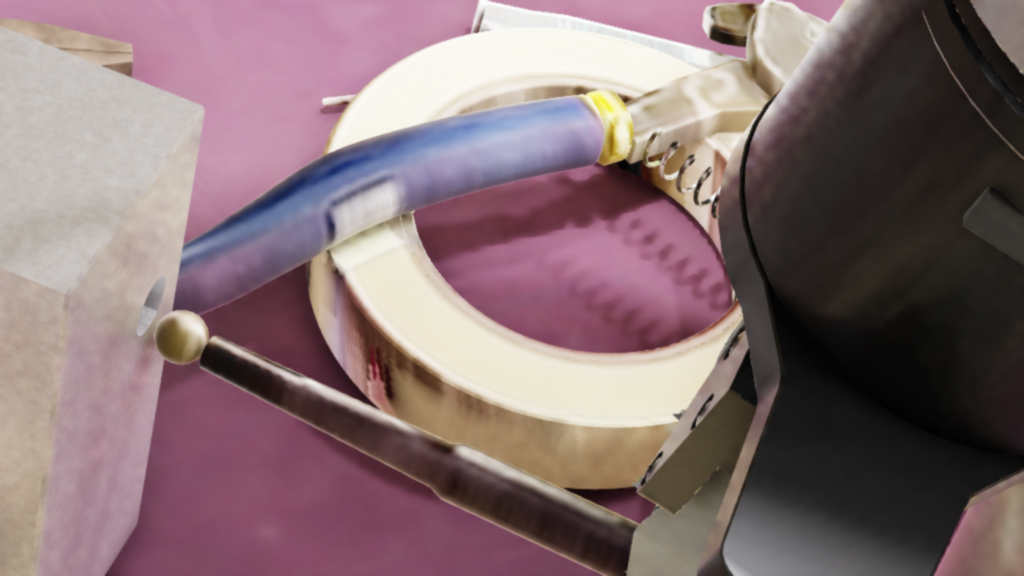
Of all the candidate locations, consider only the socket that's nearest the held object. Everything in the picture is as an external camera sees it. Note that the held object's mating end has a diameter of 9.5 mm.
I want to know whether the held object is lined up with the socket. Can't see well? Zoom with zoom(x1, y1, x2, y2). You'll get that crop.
zoom(140, 230, 360, 450)
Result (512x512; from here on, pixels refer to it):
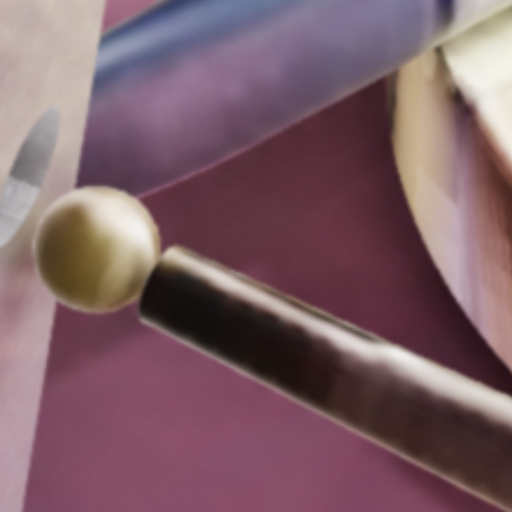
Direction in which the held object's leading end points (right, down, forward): [-0.90, -0.42, 0.13]
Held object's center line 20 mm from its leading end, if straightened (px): (283, 321)

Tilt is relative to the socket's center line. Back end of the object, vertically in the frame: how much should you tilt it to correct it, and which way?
3°, up

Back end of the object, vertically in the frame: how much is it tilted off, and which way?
3°, down

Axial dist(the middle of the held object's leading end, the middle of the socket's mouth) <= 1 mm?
Yes
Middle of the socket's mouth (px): (26, 176)
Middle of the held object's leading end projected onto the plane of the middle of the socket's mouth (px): (39, 222)
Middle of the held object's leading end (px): (41, 223)

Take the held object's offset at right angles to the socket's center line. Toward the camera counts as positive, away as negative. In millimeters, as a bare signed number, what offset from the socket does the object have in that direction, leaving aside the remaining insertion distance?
-9.7
